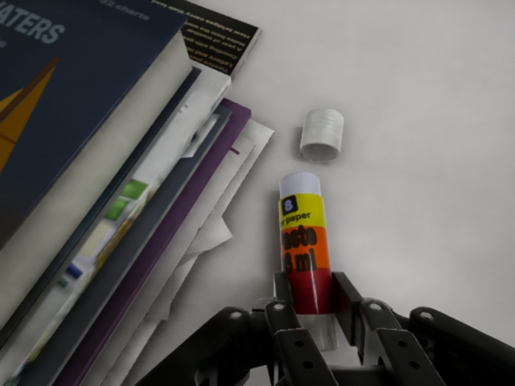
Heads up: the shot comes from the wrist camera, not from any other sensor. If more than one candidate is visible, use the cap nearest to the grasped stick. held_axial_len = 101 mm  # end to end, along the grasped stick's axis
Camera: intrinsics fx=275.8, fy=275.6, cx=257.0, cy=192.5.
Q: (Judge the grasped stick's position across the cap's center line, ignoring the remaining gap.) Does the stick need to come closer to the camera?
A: No.
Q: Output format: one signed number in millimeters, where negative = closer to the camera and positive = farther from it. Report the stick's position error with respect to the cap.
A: -8.9
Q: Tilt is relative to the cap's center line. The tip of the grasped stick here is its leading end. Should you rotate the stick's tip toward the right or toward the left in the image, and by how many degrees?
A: Toward the right, 12°
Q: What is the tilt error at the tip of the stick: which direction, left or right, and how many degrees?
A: Left, 12°
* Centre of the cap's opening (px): [319, 152]
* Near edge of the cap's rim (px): [321, 143]
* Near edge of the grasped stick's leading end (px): [299, 171]
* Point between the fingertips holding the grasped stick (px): [307, 287]
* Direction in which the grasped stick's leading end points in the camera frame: [-0.02, -0.93, 0.36]
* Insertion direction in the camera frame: [0.20, -0.93, 0.31]
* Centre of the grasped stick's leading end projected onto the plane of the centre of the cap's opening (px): [304, 144]
